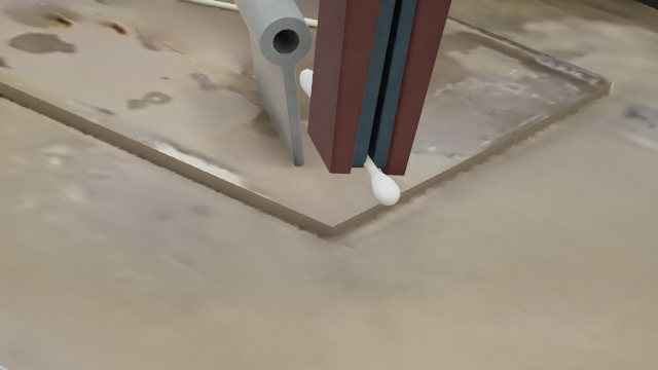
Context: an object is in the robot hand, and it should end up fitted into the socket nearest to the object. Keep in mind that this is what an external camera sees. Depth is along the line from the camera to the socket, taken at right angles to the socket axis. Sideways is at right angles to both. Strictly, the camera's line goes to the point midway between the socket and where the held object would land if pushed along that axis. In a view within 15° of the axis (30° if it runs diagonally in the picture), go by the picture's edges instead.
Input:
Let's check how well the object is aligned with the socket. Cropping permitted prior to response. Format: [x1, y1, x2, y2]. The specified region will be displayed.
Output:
[230, 10, 340, 120]
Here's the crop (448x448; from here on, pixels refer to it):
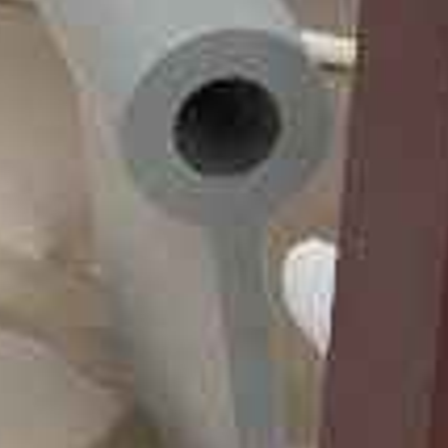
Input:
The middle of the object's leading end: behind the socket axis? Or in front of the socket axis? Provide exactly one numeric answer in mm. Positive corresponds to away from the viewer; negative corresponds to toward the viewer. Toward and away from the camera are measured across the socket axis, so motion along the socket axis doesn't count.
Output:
2.2
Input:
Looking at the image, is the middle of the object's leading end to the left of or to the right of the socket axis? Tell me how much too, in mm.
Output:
right, 0.3 mm
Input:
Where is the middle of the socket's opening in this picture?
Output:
(227, 127)
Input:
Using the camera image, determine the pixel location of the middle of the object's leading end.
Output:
(305, 259)
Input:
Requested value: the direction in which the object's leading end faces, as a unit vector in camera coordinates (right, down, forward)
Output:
[-0.25, -0.39, 0.88]
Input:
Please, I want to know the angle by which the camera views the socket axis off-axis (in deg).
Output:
28 degrees
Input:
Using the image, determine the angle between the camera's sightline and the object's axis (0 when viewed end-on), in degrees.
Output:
25 degrees
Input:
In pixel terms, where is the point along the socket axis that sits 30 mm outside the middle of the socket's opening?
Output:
(353, 356)
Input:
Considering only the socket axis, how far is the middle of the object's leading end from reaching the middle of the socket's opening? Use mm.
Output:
13.9 mm
